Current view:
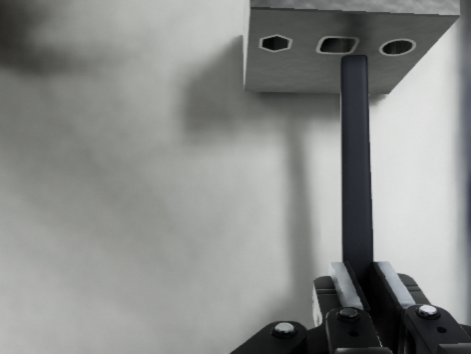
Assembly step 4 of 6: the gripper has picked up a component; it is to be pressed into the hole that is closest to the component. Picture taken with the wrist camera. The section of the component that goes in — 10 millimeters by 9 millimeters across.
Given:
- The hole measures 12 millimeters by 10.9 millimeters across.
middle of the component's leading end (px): (353, 58)
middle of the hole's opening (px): (337, 45)
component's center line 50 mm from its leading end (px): (356, 193)
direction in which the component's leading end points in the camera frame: [-0.02, -1.00, -0.01]
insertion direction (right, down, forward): [-0.02, -1.00, 0.07]
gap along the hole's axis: 0.4 cm
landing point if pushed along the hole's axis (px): (353, 49)
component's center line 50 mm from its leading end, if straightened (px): (358, 192)
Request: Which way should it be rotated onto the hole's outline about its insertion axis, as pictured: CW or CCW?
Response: CW
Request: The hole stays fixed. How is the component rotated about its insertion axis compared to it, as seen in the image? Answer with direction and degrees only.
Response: counterclockwise 9 degrees
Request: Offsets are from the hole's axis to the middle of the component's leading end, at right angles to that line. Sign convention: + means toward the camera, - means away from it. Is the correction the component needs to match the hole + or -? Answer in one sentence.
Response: The correction is +.
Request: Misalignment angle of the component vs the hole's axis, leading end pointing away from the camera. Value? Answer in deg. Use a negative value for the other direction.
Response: -5
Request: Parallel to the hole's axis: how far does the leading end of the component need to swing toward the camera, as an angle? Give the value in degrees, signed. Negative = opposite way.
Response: -5
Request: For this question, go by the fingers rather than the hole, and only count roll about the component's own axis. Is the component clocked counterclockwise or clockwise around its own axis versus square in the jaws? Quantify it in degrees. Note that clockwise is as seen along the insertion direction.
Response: counterclockwise, 4°
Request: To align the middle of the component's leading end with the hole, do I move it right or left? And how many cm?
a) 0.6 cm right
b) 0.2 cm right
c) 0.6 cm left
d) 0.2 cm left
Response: c
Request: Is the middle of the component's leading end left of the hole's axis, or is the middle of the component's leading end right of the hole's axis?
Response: right
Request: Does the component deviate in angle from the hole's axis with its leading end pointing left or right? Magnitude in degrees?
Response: right, 1°
